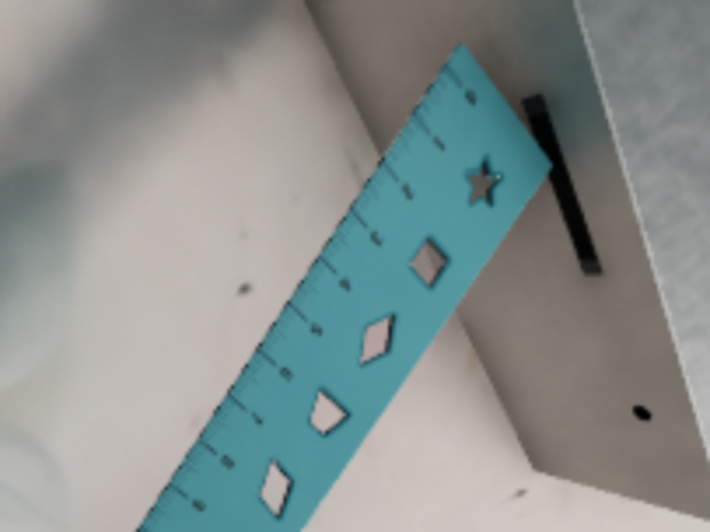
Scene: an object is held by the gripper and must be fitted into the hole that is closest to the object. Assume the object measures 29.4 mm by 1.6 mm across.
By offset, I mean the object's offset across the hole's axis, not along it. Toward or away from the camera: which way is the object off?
Toward the camera
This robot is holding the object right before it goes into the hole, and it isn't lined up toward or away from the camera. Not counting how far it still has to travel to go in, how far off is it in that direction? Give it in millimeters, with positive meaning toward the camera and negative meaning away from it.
+6.9 mm
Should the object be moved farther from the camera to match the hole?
Yes
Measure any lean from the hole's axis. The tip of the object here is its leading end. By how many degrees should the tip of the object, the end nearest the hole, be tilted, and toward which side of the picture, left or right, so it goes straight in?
11° to the right
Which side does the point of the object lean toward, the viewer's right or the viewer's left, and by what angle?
The viewer's left, 11°
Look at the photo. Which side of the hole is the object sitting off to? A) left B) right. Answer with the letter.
A
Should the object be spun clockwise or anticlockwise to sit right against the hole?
clockwise
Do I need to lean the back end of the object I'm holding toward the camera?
No.
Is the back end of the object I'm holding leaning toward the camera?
Yes.
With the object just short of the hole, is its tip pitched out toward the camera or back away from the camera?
Back away from the camera
